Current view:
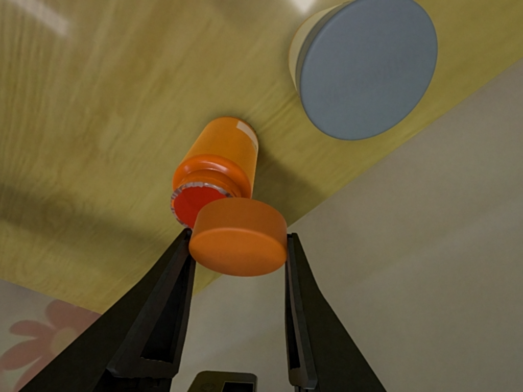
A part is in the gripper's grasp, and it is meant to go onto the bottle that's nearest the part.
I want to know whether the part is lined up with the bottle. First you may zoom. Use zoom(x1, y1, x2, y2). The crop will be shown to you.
zoom(130, 140, 350, 360)
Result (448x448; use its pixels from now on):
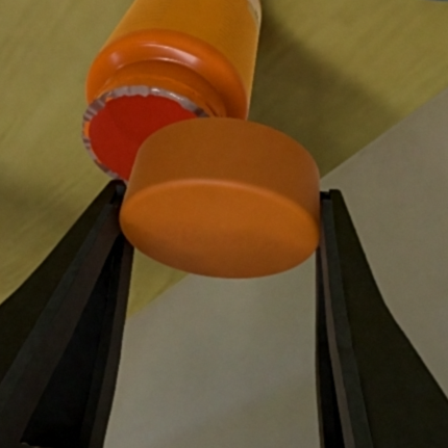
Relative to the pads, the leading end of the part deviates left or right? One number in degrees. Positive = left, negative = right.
-1
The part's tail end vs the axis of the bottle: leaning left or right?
right
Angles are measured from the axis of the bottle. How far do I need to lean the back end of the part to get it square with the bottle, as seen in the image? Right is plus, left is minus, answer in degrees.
-2°
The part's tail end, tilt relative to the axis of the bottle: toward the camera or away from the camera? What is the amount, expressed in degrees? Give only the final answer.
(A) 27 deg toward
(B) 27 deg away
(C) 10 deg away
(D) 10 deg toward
C
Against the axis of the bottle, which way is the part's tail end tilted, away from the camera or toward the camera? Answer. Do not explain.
away
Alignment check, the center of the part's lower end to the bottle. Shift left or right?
left
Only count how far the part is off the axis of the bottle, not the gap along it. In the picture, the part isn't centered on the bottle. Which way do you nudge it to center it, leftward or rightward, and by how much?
Leftward, 23 mm
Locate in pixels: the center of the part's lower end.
[227, 177]
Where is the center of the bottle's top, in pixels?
[151, 145]
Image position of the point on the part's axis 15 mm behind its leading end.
[221, 226]
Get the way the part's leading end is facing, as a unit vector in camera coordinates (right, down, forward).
[0.06, -0.73, 0.68]
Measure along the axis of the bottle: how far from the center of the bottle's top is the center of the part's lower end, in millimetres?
8 mm
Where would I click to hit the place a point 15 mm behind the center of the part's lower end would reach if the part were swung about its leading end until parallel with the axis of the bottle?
[220, 219]
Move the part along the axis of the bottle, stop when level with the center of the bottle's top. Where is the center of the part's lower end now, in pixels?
[230, 158]
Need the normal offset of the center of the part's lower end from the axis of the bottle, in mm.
23 mm
